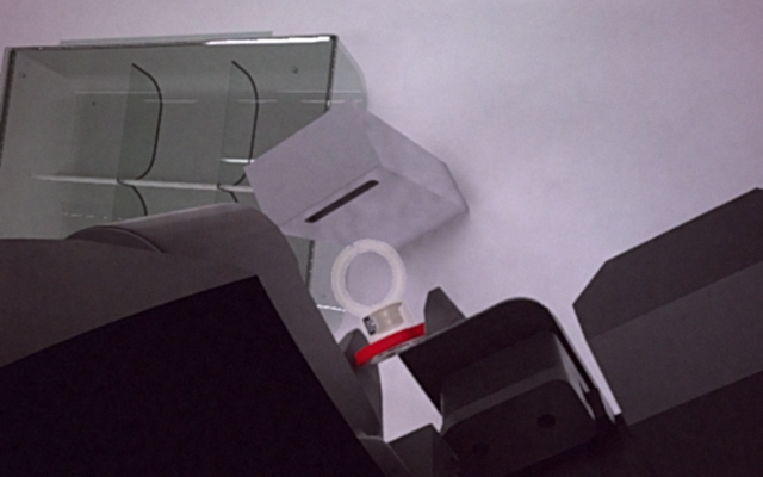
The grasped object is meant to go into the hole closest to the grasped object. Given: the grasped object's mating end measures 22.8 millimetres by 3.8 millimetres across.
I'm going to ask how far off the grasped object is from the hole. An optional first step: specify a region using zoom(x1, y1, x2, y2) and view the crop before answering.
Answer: zoom(220, 70, 500, 350)
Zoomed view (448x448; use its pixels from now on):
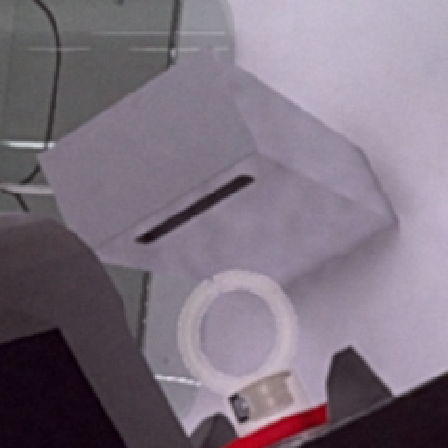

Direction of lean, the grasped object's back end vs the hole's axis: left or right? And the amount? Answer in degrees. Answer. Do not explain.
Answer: 0°

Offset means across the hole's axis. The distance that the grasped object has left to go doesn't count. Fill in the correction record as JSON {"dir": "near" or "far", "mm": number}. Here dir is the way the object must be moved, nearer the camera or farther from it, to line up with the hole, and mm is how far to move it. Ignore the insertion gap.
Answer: {"dir": "far", "mm": 4.9}

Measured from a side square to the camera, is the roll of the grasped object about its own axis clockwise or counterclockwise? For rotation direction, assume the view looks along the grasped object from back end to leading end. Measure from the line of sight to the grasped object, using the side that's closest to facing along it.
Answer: Counterclockwise

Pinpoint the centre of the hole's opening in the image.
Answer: (193,210)

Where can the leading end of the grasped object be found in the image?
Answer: (212,278)

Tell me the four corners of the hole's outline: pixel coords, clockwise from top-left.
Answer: (130,241), (242,173), (257,179), (148,245)

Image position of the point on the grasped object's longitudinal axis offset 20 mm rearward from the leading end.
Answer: (256,375)

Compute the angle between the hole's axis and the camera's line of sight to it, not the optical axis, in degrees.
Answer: 71°

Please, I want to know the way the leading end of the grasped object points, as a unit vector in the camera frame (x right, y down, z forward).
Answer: [-0.41, -0.88, 0.26]

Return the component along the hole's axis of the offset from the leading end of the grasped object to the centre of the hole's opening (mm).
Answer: 15.2 mm

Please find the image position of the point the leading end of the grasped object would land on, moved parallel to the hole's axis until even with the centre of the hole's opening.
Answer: (179,207)

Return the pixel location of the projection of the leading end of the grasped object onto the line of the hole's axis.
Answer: (226,279)

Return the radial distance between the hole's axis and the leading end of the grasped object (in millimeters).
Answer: 5.4 mm
